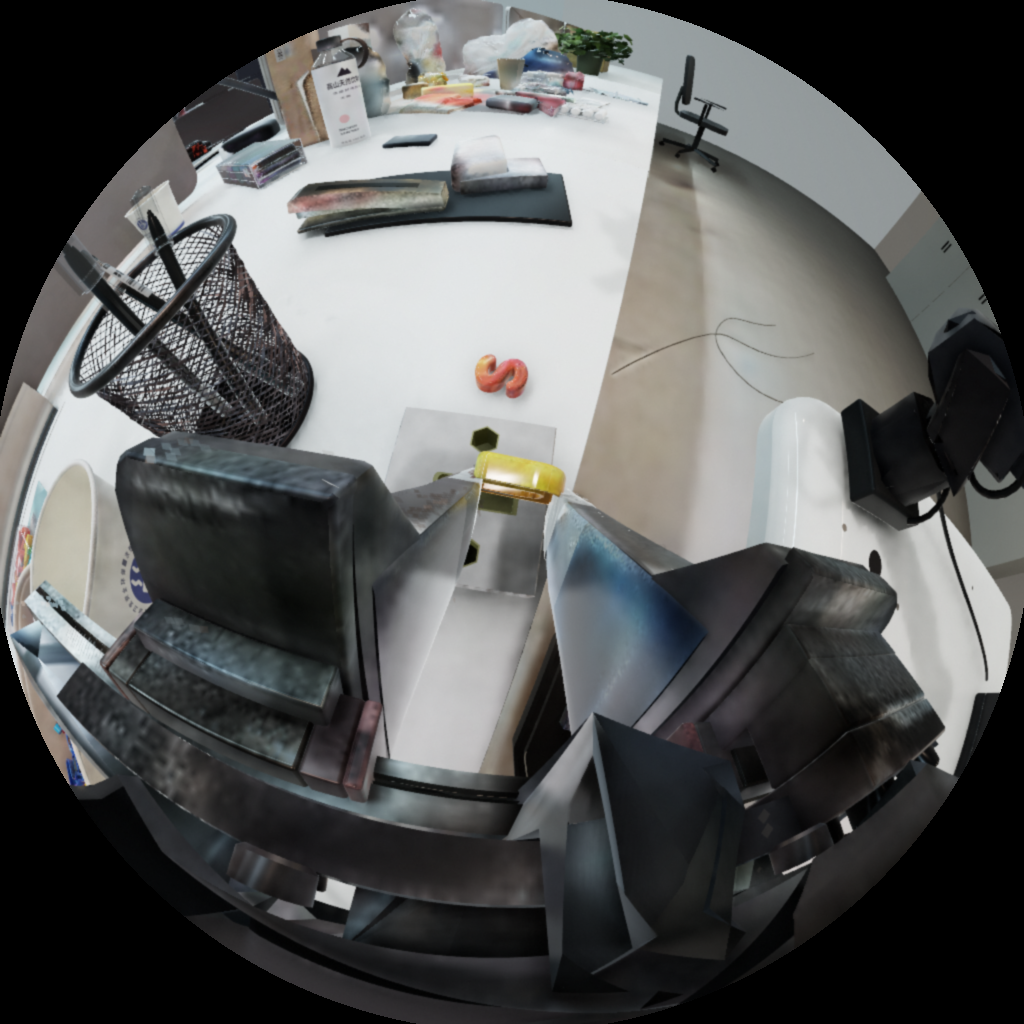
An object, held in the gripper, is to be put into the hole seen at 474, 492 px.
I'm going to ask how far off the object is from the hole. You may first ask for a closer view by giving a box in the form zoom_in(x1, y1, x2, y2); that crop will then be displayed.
zoom_in(330, 380, 620, 670)
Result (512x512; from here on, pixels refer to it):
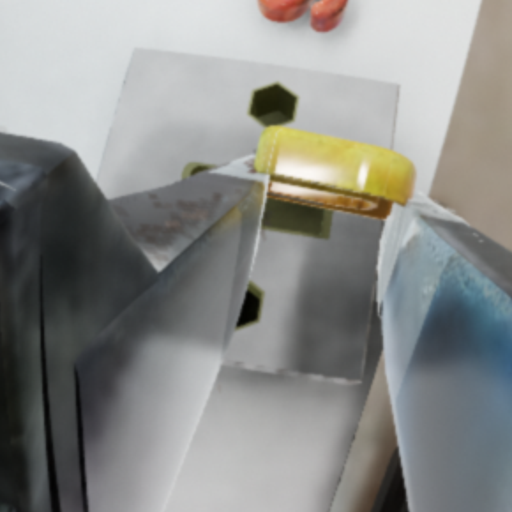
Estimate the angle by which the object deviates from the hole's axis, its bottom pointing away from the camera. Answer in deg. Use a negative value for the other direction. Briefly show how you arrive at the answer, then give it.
Bottom at (326, 187)
20 mm back along its center line: (342, 161)
If it were straight, that would be at (334, 140)
The difference has a component of 20.3 px closer to the camera
At about 6.71 px/mm, that's 20.3 / 6.71 = 3.0 mm
Its tail end leans asin(3.0 / 20) = 9° that way, so its bottom points farther from the camera
So: 9
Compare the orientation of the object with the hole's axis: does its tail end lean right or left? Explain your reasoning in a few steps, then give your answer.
Bottom at (326, 187)
20 mm back along its center line: (342, 161)
If it were straight, that would be at (334, 140)
The difference has a component of 7.9 px right
At about 7.25 px/mm, that's 7.9 / 7.25 = 1.1 mm
Its tail end leans asin(1.1 / 20) = 3° that way, so its bottom points left
So: Right
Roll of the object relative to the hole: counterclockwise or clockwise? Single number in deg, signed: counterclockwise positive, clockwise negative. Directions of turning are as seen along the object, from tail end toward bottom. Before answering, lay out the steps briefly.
Across its bottom, its midline runs from (258, 174) to (393, 201)
Matched to the hole, that would run from (258, 175) to (393, 200)
So it's rolled about 1° clockwise
So: -1
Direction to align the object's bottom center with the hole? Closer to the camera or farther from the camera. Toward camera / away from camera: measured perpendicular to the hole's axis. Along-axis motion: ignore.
Farther
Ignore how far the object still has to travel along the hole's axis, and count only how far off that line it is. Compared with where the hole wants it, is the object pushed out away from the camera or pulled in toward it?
Pulled in
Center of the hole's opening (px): (254, 199)
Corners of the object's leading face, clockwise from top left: (262, 154), (396, 181), (389, 221), (254, 194)
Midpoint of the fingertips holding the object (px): (325, 203)
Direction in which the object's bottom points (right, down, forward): [-0.11, 0.11, 0.99]
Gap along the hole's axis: 16.2 mm
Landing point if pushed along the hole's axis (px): (321, 215)
